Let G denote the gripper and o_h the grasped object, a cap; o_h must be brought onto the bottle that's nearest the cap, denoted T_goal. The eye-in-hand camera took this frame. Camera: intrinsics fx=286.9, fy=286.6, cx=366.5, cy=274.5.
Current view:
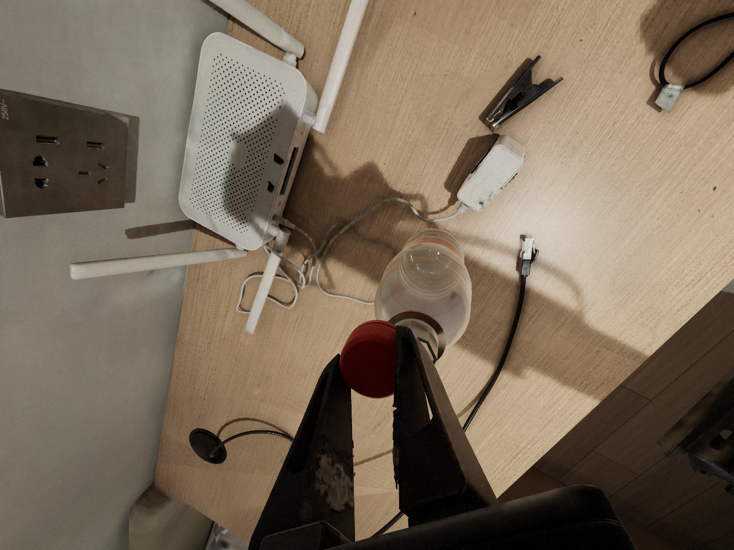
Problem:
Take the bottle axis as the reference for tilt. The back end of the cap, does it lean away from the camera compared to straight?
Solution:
No
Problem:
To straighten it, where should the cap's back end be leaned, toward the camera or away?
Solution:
It should be leaned away from the camera.
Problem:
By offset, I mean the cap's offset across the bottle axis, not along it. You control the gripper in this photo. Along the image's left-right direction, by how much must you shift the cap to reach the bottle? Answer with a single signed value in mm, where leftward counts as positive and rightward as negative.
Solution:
-14.5 mm
